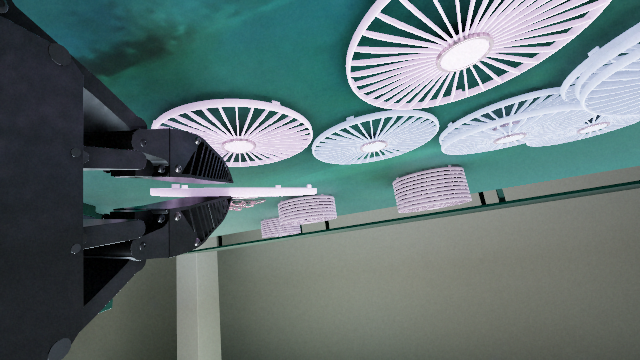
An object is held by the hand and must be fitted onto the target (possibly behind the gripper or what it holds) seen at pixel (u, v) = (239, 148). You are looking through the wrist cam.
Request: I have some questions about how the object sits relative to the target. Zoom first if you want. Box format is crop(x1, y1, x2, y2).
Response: crop(140, 60, 330, 250)
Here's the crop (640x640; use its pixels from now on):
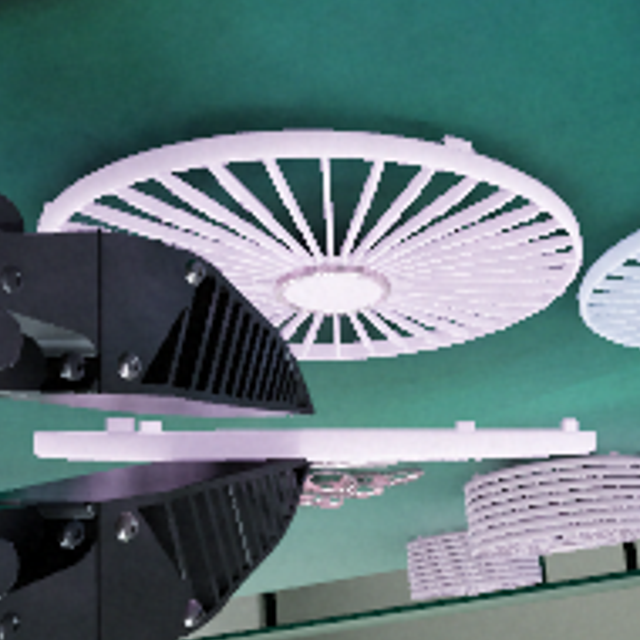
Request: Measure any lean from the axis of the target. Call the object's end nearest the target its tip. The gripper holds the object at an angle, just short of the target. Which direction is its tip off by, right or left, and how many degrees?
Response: Right, 4 degrees
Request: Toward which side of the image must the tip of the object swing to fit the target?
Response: Left
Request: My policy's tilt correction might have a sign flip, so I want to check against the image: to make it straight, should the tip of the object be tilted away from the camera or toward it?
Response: The tip should be tilted away from the camera.
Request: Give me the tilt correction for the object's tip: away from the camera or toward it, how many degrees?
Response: Away from the camera, 14°
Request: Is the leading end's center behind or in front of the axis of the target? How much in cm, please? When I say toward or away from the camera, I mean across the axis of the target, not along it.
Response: Hard to tell from this view: somewhere between 0.1 cm behind and 1.2 cm behind. I'd look again from closer, or from another side.
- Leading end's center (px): [338, 420]
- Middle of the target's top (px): [333, 296]
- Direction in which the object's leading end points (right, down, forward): [0.00, -1.00, 0.03]
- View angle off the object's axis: 90°
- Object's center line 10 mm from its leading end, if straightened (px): [341, 455]
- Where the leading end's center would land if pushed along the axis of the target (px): [331, 301]
